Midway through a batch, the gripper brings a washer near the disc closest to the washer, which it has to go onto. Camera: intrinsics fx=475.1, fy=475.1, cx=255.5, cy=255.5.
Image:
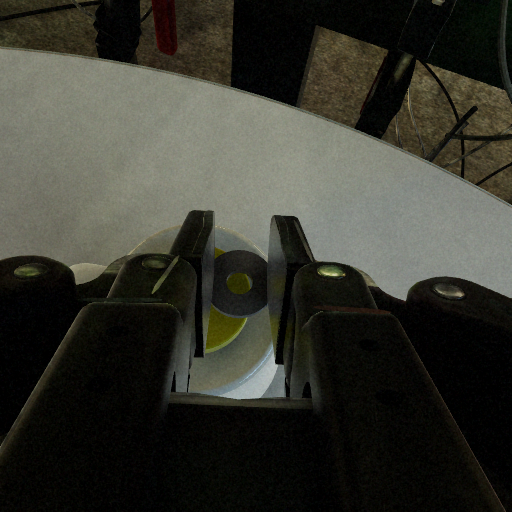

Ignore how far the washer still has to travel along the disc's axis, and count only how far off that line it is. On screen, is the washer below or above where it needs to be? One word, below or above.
below

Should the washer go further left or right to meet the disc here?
left

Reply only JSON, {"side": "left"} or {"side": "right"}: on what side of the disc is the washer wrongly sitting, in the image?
{"side": "right"}

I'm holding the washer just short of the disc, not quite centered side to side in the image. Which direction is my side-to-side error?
Rightward.

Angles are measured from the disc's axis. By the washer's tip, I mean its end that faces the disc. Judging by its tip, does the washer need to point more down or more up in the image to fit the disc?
up
